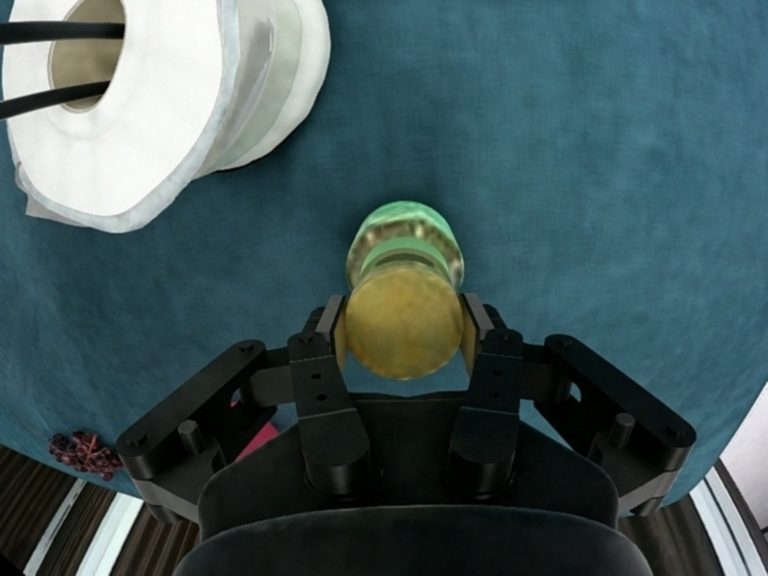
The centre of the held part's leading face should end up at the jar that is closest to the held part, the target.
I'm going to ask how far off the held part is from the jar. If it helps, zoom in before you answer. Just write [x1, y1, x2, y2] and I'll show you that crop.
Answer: [320, 200, 540, 420]
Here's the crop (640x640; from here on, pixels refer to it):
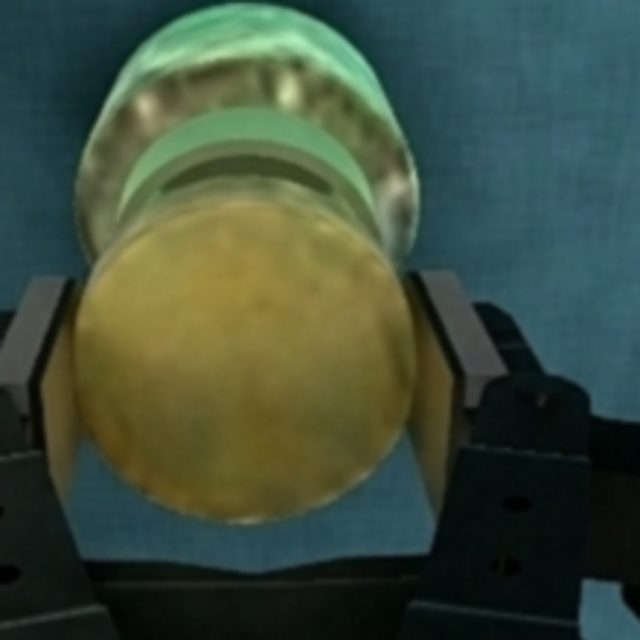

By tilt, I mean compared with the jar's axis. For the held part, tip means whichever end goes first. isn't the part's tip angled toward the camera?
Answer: no

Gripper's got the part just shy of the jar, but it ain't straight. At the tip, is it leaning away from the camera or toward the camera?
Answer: Away

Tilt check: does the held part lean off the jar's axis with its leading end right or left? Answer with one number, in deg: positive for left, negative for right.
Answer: +0.8

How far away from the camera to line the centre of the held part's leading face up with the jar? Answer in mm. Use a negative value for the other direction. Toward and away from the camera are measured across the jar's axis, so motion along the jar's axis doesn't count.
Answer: -3

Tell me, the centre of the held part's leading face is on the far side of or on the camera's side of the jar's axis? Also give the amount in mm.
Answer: far side, 3 mm
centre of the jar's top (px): [246, 265]
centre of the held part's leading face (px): [243, 333]
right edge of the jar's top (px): [383, 267]
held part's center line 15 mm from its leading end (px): [244, 375]
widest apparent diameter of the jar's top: 274 px
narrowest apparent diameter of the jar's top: 239 px
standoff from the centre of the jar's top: 14 mm
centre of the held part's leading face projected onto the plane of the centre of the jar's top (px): [243, 285]
